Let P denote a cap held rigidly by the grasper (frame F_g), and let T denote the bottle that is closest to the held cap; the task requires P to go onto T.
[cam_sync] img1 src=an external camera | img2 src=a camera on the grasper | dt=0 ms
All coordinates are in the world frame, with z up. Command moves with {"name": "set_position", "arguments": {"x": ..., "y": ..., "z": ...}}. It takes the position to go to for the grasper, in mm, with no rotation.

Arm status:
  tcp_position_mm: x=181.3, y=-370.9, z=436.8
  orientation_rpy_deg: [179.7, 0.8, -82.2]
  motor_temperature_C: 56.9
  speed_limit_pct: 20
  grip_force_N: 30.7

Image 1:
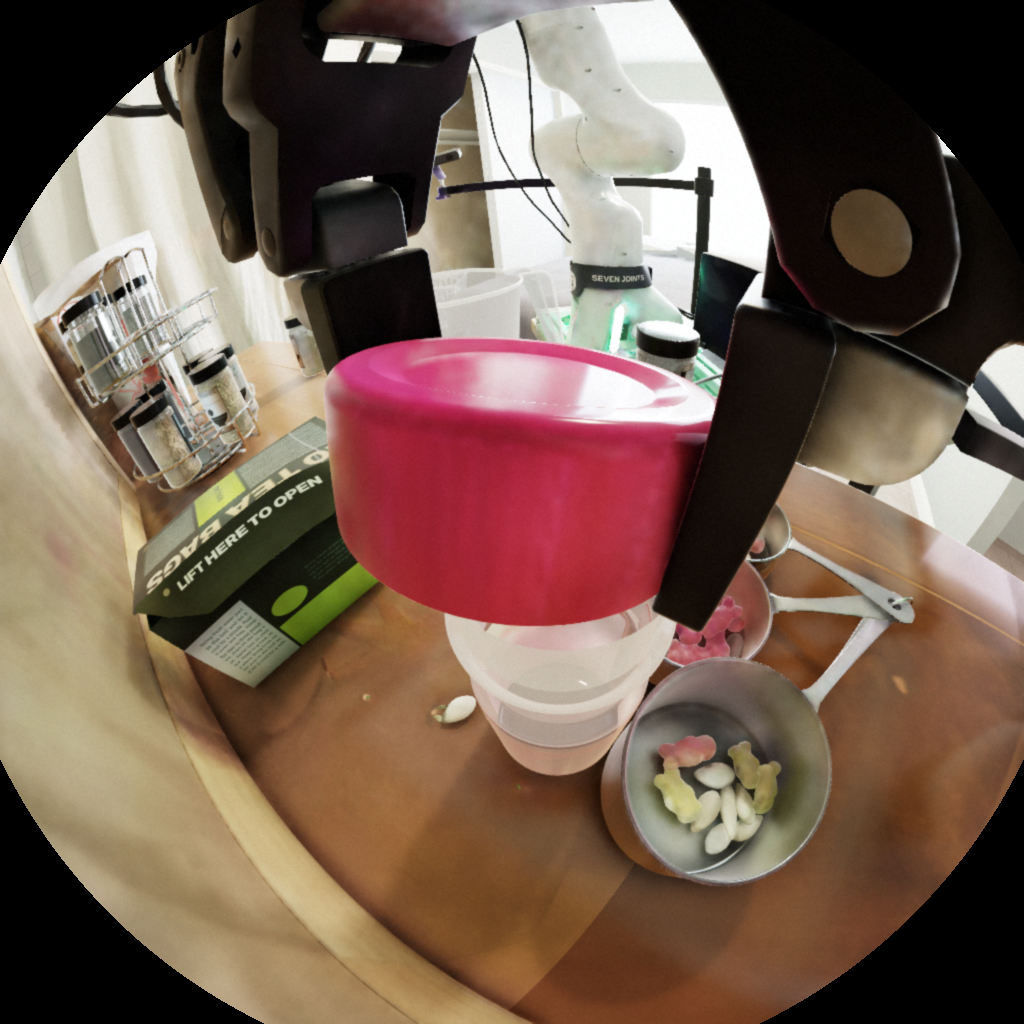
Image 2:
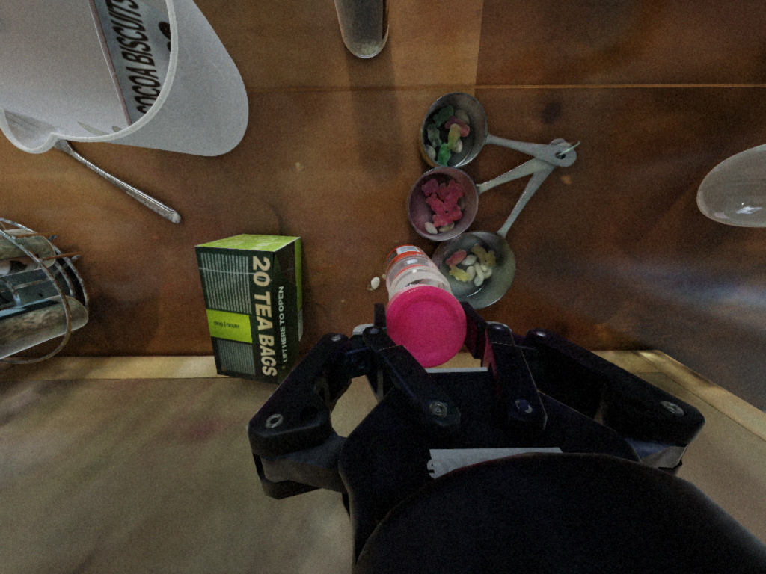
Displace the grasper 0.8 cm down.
{"name": "set_position", "arguments": {"x": 181.3, "y": -370.9, "z": 428.8}}
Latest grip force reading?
30.7 N
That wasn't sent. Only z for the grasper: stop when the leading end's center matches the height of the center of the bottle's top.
{"name": "set_position", "arguments": {"x": 181.3, "y": -370.9, "z": 407.3}}
